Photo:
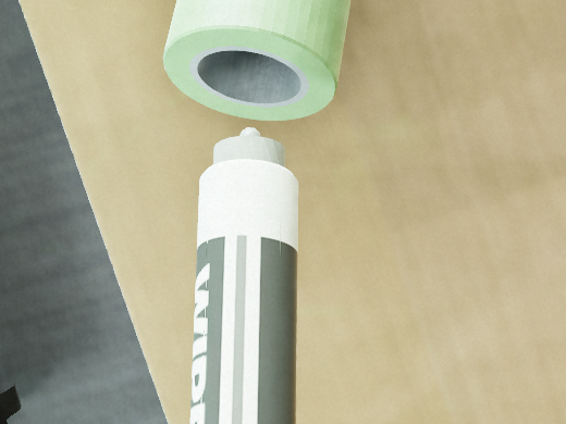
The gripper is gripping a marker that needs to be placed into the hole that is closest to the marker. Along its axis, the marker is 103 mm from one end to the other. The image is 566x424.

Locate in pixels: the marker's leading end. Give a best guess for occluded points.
(250, 128)
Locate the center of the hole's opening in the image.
(249, 77)
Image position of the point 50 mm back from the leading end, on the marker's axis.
(242, 402)
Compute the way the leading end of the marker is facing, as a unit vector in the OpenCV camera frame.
[0.02, -0.92, 0.40]
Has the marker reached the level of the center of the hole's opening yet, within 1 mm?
No
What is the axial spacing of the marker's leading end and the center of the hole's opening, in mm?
13.8 mm
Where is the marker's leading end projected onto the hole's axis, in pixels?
(236, 139)
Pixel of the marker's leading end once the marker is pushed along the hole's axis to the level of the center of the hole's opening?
(262, 64)
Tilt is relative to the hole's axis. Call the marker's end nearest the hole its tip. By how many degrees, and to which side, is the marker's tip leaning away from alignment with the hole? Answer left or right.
9 degrees, left
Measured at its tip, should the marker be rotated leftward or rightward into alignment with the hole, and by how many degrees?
Rightward, 9°
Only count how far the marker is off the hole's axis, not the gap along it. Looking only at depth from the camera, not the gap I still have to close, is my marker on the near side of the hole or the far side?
It's on the near side.
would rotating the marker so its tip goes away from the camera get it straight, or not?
yes
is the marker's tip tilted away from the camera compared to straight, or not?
no
